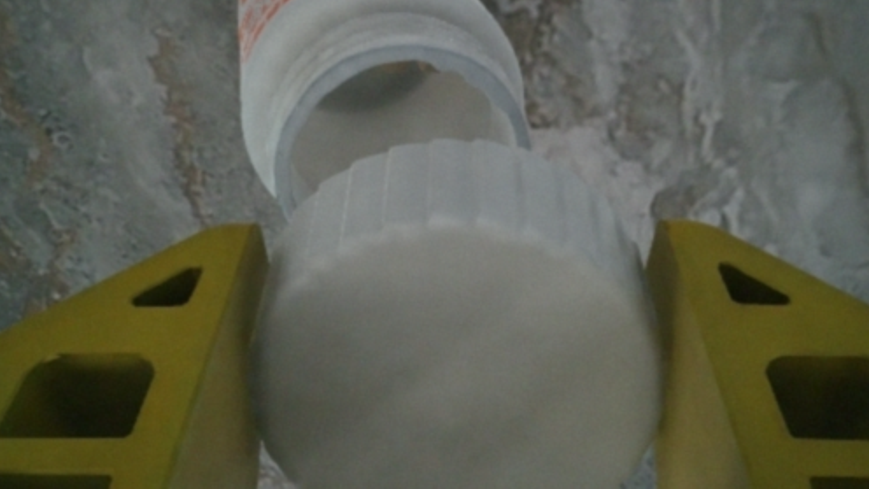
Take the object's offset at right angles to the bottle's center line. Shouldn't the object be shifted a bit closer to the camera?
Yes

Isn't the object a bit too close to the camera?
No

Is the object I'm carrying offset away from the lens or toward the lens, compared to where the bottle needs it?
It's offset away from the lens.

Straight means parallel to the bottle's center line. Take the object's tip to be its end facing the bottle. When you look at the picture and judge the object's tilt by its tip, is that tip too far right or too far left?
The tip is too far right.

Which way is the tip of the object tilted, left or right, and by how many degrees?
Right, 11.3 degrees
